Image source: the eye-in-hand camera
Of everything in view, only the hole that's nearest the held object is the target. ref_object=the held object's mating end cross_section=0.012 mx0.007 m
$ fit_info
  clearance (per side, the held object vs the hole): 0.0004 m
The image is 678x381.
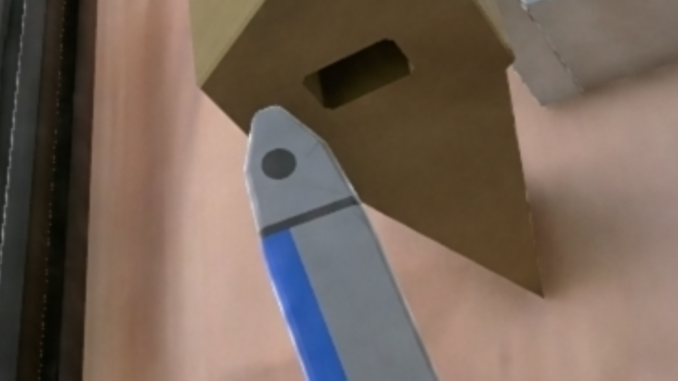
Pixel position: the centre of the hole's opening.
(358, 75)
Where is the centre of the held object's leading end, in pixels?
(268, 120)
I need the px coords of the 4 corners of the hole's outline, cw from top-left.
(298, 79), (390, 35), (417, 70), (328, 112)
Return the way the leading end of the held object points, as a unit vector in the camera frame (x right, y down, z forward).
[-0.31, -0.76, 0.57]
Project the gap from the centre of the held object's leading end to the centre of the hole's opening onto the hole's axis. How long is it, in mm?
8 mm
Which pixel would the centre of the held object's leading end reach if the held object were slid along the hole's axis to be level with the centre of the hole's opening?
(261, 72)
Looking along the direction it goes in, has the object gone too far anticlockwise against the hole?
No
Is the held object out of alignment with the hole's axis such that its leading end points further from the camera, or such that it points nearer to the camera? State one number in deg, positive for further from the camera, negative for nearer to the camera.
-9
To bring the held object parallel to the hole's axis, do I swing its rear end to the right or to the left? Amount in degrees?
11 deg left
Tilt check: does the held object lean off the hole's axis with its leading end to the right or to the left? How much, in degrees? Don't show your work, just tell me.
11 deg left
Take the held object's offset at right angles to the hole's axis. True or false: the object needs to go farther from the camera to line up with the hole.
True
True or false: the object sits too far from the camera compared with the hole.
False
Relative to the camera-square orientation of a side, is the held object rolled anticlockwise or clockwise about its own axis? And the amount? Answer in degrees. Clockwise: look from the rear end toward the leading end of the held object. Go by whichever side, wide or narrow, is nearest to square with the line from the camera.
4 deg clockwise
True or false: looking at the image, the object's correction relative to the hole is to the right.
True
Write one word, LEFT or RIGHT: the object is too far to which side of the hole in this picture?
LEFT
